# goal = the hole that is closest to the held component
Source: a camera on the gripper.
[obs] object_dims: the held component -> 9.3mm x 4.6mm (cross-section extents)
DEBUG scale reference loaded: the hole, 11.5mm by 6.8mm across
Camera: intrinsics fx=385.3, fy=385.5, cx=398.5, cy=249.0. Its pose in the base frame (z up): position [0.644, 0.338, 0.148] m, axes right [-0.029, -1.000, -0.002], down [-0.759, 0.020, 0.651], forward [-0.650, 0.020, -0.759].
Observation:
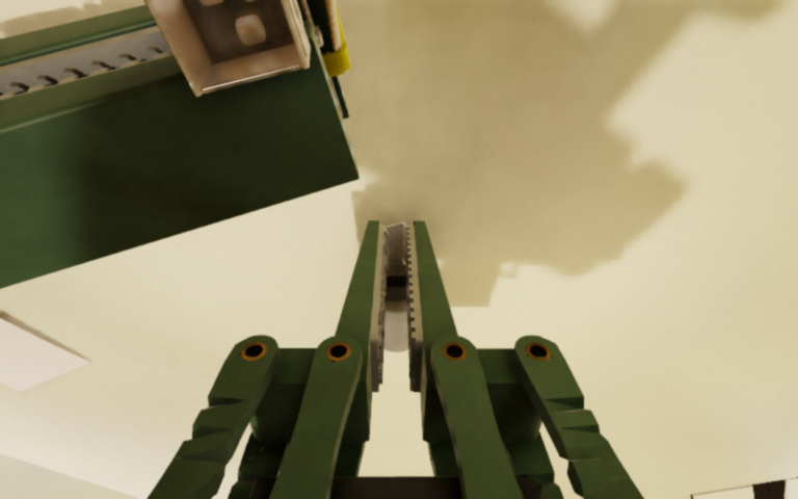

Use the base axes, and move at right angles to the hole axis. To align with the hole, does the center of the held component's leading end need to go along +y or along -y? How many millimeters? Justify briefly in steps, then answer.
Move right ≈ -0.7 mm, along [0.00, -1.00, -0.04]
Move to the far side ≈ -8.2 mm, along [0.00, 0.04, -1.00]
y: -0.7 × -1.0 + -8.2 × 0.04 = 0.4 mm
Final answer: 0.4 mm +y
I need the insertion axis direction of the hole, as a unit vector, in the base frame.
[-1.00, 0.00, 0.00]
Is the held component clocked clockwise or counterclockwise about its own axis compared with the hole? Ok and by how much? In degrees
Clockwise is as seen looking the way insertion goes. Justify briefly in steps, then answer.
Across its leading end, its midline runs from (385, 265) to (405, 260)
Matched to the hole, that would run from (385, 263) to (406, 263)
So it's rolled about 24° counterclockwise
Final answer: 24° counterclockwise
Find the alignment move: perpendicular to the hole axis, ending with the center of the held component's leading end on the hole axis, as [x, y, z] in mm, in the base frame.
[0.0, 0.4, 8.2]
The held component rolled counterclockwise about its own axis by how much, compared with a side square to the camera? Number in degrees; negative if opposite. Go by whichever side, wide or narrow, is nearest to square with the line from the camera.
23
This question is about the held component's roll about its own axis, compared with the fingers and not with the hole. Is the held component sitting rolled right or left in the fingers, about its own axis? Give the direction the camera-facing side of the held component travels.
Right
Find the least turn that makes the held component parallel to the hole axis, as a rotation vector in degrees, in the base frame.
[0, -1, 2]
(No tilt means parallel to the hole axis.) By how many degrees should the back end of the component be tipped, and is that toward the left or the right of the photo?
2°, toward the left.
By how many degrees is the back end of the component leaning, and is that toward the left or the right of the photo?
2°, toward the right.
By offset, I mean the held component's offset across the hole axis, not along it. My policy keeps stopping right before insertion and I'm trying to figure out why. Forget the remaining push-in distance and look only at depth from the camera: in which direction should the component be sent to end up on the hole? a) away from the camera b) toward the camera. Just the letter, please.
b
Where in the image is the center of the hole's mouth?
(394, 281)
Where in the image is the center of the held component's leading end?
(395, 263)
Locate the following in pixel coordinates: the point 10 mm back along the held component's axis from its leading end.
(395, 245)
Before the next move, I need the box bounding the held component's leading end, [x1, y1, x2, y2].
[383, 257, 407, 269]
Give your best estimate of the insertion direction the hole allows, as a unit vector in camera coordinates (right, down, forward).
[0.03, 0.76, 0.65]
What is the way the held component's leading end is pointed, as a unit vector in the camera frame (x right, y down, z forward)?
[-0.01, 0.77, 0.63]
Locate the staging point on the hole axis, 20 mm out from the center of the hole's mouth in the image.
(393, 246)
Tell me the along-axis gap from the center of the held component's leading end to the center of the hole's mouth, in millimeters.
3.3
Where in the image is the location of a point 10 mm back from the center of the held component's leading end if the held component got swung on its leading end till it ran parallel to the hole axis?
(394, 245)
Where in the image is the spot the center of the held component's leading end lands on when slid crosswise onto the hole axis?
(394, 276)
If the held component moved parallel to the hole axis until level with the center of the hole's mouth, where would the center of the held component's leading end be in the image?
(395, 268)
